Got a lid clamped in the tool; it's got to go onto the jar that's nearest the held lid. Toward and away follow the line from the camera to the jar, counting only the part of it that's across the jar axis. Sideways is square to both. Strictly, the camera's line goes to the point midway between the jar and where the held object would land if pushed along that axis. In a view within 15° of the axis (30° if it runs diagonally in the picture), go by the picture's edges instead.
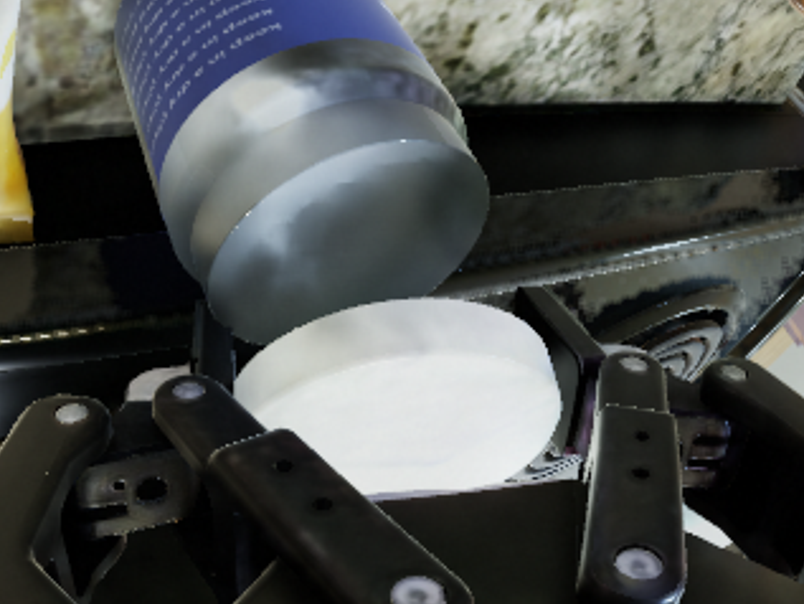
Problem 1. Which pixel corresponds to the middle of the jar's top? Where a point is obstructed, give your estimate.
x=355, y=258

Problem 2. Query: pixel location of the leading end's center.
x=390, y=404

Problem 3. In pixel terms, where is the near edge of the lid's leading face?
x=350, y=307

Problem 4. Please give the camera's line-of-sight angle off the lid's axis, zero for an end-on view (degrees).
59°

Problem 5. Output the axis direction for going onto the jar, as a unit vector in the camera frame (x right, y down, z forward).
[-0.30, -0.74, 0.60]

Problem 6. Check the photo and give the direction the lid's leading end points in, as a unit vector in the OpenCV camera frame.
[-0.04, -0.71, 0.70]

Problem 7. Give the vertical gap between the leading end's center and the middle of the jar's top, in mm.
21 mm

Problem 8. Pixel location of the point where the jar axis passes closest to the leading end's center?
x=399, y=347

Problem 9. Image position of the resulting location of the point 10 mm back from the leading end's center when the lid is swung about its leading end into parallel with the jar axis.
x=410, y=447

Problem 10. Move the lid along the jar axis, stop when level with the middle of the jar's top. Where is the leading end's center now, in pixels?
x=353, y=322

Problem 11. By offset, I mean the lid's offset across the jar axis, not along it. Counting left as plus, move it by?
-6 mm

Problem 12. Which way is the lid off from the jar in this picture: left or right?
left

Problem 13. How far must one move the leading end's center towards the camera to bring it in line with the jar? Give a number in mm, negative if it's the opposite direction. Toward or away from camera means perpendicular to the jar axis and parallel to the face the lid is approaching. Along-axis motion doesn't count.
+22

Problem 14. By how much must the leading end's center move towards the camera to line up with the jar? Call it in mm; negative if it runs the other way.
+22

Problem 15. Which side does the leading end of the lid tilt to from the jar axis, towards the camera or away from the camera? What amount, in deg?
away, 11°

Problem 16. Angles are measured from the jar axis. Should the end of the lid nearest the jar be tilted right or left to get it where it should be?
left
